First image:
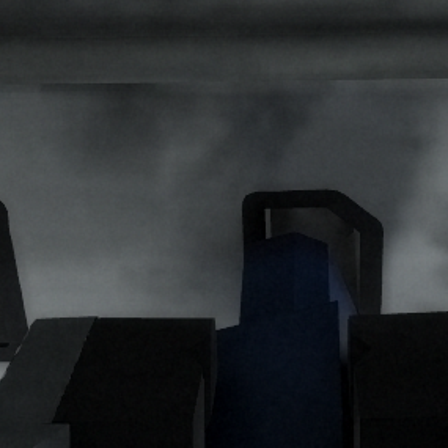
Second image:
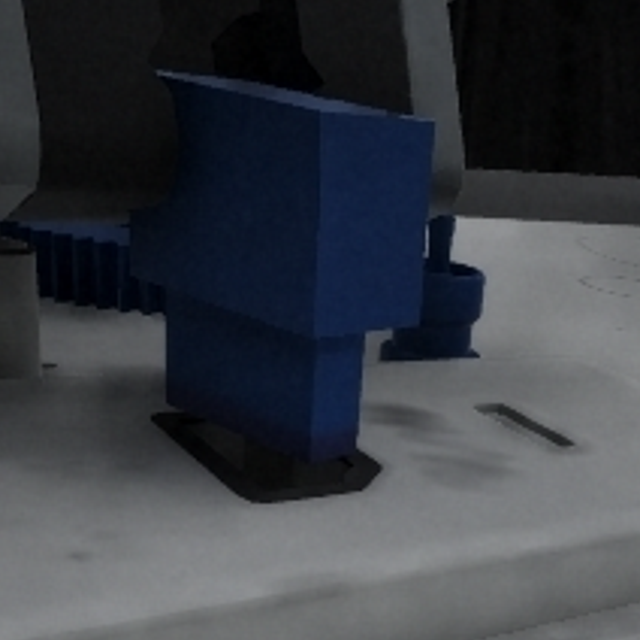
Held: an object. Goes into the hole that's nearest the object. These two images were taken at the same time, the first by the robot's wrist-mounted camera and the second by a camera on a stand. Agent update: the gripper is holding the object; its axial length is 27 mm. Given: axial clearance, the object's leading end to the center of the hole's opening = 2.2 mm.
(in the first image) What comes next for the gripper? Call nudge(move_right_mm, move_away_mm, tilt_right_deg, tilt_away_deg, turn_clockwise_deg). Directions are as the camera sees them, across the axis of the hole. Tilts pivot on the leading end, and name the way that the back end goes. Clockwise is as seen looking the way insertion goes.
nudge(0.4, -0.4, 0, 0, 0)
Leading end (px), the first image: (309, 295)
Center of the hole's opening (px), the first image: (313, 275)
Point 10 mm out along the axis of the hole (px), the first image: (314, 359)
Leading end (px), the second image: (270, 425)
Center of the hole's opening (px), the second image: (272, 447)
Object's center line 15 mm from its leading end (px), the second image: (276, 250)
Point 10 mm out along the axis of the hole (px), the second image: (275, 336)
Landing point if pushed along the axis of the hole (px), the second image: (270, 449)
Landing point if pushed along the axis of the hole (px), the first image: (309, 278)
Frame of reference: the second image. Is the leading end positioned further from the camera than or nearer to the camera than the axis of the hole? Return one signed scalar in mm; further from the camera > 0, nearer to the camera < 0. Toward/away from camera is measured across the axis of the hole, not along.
-0.5
